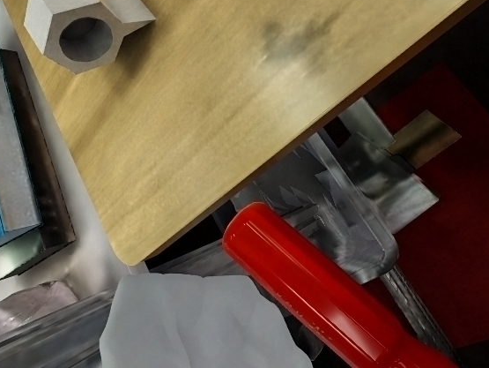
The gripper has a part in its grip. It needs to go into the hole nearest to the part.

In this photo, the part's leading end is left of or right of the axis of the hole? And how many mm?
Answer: right, 8.2 mm
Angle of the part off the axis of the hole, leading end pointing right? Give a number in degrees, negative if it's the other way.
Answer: -12
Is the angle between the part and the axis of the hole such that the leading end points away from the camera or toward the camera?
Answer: toward
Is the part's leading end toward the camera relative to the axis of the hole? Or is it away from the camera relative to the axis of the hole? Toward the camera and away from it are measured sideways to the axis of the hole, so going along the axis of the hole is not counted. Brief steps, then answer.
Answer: Leading end at [234, 218], hole at [87, 40]
Gap along the axis ≈ 132.1 mm
Pushed straight in, it lands at [107, 44]
Its miss has a component of 14.0 px away from the camera
Scale that way ≈ 1.42 px/mm
Offset = 14.0 / 1.42 = 9.9 mm
So: away
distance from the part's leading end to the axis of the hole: 12.8 mm
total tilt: 12°
